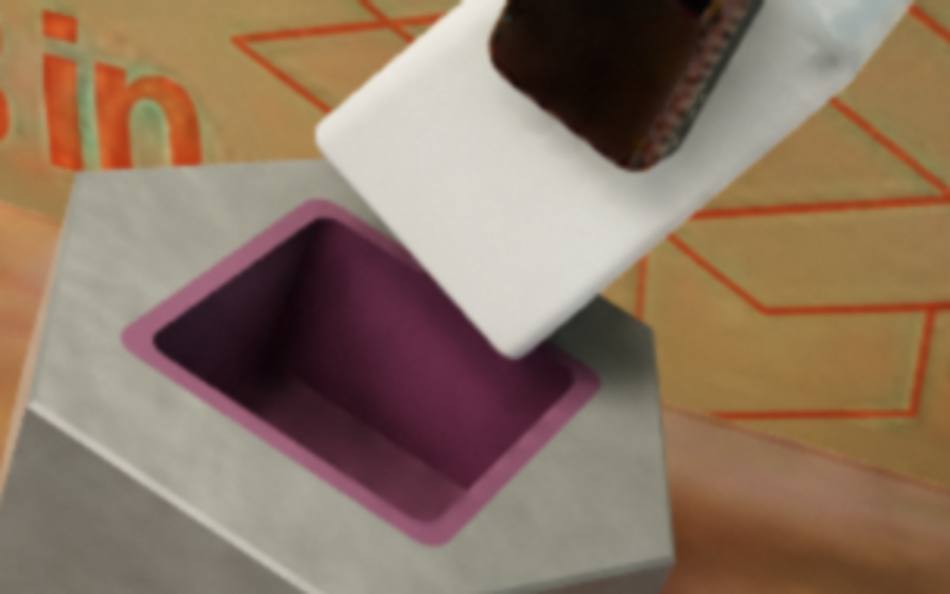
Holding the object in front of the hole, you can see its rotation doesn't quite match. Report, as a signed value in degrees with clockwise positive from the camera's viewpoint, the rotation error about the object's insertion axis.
-4 degrees

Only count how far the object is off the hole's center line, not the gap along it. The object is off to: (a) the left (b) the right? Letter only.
b

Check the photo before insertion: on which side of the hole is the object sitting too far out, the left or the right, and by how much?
The right, 3.4 mm

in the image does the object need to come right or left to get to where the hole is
left

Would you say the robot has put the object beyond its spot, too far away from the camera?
Yes

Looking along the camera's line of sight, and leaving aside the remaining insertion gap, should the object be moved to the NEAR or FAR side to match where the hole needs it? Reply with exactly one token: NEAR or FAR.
NEAR

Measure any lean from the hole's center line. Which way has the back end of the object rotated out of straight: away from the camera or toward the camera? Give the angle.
Toward the camera, 10°

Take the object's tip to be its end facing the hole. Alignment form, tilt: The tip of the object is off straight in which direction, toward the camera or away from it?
The tip is off straight by 10° away from the camera.

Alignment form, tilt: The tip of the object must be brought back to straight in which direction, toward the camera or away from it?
The tip must be brought back 10° toward the camera.

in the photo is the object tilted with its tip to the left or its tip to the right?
left
